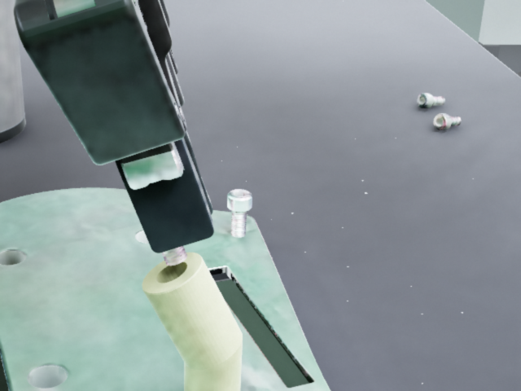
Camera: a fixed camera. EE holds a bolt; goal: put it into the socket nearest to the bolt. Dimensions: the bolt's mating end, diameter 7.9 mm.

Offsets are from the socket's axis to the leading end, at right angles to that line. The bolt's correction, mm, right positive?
-3.6 mm

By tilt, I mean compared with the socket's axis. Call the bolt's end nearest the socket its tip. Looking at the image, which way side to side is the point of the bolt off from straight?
Left

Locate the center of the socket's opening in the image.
(171, 272)

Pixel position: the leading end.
(176, 259)

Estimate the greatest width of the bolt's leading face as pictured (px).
23

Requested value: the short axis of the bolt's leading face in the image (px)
10

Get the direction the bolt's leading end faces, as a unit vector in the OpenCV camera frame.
[0.31, 0.86, 0.41]

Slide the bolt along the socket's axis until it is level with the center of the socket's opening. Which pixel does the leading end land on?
(180, 266)
